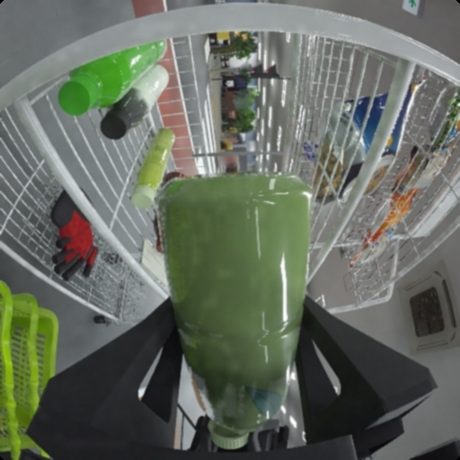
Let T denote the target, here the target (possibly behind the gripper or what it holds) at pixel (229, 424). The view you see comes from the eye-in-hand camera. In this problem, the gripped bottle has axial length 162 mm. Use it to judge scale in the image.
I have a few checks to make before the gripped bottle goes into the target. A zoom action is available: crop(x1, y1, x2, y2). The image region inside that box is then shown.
crop(150, 260, 350, 460)
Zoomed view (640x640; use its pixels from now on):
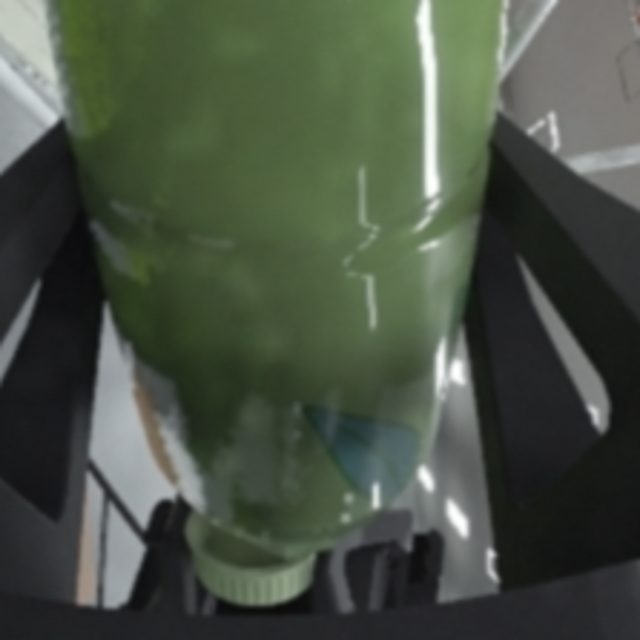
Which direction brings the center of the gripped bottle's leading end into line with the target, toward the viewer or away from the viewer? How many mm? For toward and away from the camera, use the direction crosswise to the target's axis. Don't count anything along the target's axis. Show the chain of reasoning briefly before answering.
Leading end at (294, 510), target at (255, 525)
Gap along the axis ≈ 6.0 mm
Pushed straight in, it lands at (294, 524)
Its miss has a component of 1.8 px toward the viewer
Scale that way ≈ 2.99 px/mm
Offset = 1.8 / 2.99 = 0.6 mm
=> Away, 0.6 mm
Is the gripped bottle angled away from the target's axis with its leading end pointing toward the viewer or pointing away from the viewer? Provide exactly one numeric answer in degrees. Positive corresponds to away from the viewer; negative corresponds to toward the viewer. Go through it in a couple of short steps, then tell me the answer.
If it were straight, the gripped bottle would be seen about 40° from end-on
It's seen about 25° from end-on
Its back end leans 40 - 25 = 15° toward the viewer, so its leading end points away from the viewer
=> 15
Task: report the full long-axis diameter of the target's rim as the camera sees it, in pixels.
122 px
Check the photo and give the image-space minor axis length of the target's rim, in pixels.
84 px
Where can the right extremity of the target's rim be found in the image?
(317, 521)
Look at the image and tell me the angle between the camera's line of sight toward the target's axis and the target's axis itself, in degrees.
39°
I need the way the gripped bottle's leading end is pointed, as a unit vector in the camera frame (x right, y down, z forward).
[0.05, 0.96, 0.28]
